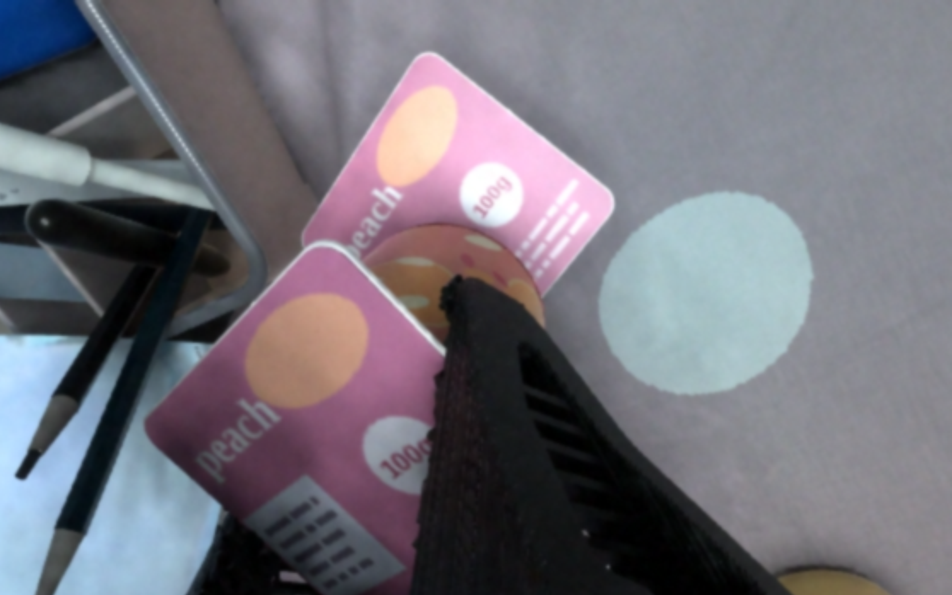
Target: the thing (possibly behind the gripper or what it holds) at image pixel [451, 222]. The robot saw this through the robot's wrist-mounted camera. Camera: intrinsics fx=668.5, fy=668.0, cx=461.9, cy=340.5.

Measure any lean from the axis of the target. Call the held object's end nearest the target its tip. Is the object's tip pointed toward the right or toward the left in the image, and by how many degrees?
Toward the right, 8°
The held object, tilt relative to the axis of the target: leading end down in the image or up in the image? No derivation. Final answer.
Up
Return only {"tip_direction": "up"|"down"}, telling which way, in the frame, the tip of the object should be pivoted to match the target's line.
{"tip_direction": "down"}
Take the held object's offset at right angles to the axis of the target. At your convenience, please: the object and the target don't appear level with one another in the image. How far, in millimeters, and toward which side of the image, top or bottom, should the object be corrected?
Toward the top, 20.6 mm
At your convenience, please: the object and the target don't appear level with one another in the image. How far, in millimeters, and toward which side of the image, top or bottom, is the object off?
Toward the bottom, 20.6 mm
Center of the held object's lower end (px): (452,311)
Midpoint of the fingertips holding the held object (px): (377,378)
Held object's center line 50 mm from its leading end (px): (378,424)
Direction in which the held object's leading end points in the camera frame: [0.27, -0.47, 0.84]
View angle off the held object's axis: 31°
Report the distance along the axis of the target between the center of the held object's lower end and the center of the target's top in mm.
Can't tell exactly when looking along the axis: probably 7 to 26 mm. A side view would help.
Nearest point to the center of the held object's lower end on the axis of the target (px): (443,229)
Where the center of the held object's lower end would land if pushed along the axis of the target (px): (458,299)
